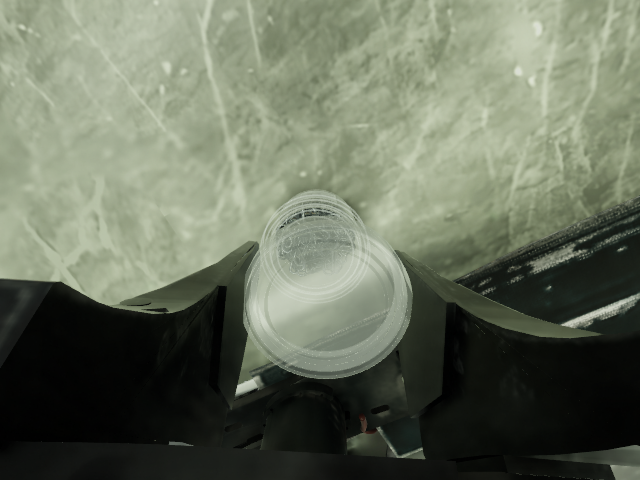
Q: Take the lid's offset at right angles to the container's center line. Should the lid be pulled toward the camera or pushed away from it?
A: pushed

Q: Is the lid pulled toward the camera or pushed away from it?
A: pulled

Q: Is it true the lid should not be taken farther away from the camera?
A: No

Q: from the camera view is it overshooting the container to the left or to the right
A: to the right

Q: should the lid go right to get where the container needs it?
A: no

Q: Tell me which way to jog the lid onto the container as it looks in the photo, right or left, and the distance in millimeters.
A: Left, 5 millimeters
